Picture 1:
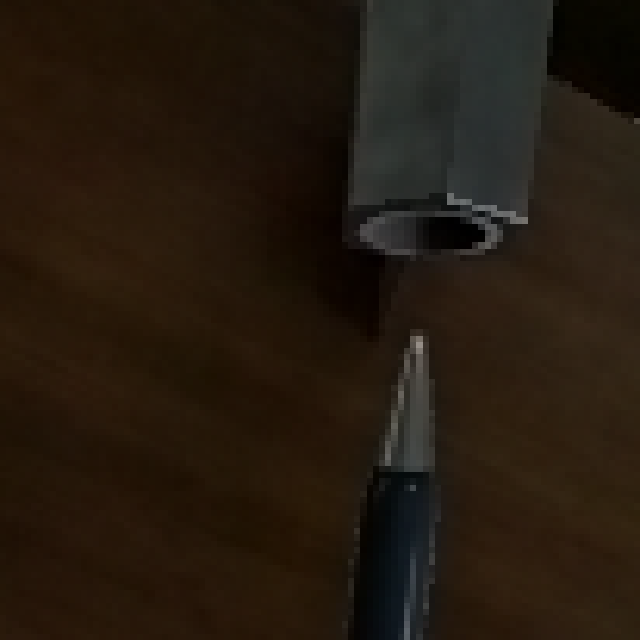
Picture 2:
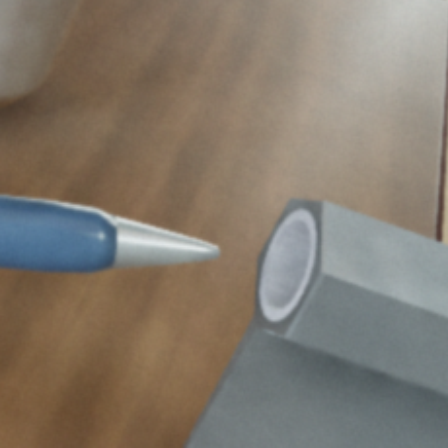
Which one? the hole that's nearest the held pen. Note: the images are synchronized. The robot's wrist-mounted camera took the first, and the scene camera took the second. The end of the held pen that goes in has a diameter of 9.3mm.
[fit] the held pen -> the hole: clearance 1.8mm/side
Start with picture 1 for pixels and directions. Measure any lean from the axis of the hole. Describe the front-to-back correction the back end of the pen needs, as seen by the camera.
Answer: Leaning toward the camera
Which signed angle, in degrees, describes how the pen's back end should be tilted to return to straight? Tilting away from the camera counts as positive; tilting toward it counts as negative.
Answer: -14°
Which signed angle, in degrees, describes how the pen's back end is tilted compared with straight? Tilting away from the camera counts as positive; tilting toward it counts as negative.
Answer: +14°
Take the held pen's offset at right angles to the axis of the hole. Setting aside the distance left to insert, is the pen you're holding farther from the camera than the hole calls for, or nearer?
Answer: Farther
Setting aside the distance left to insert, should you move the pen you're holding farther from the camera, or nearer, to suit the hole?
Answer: Nearer
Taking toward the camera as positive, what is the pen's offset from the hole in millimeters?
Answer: -1.7 mm
